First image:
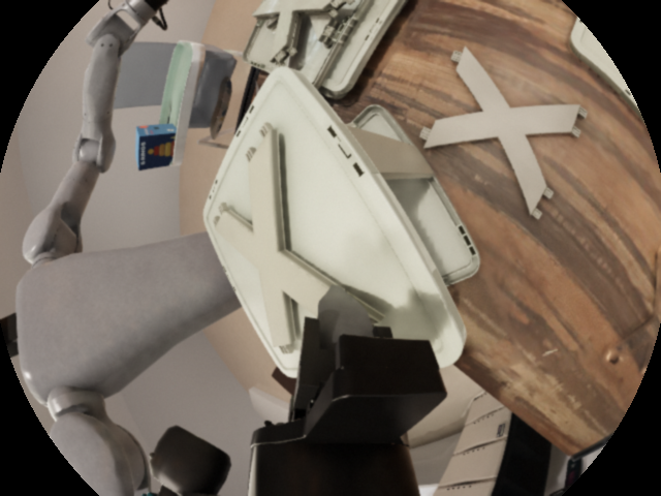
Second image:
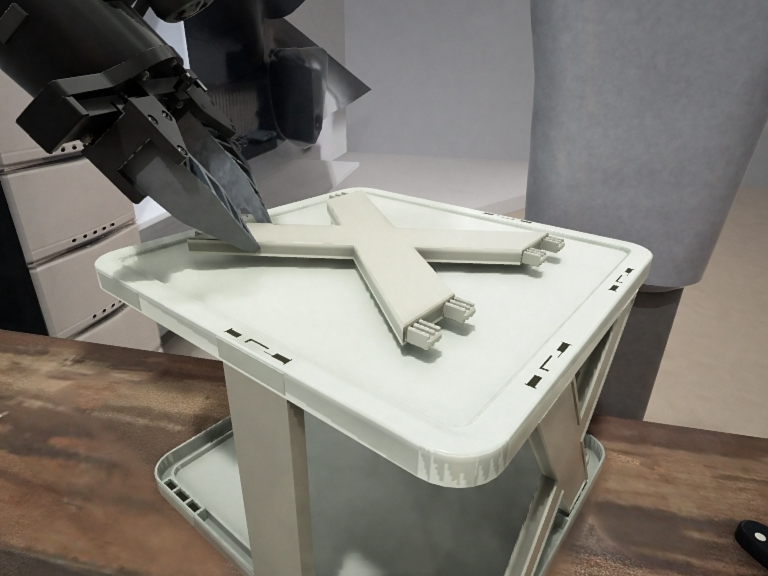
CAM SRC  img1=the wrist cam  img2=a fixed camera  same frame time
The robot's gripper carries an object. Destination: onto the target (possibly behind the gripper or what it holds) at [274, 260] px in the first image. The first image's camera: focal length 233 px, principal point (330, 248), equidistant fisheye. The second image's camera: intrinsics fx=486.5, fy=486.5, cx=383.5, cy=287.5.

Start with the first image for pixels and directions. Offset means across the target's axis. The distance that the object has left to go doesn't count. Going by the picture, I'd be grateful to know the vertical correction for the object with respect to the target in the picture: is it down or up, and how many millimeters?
Down, 1 mm
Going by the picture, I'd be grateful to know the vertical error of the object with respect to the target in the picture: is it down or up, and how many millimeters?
Up, 1 mm
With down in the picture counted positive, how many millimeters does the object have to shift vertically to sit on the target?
1 mm
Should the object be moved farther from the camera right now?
Yes
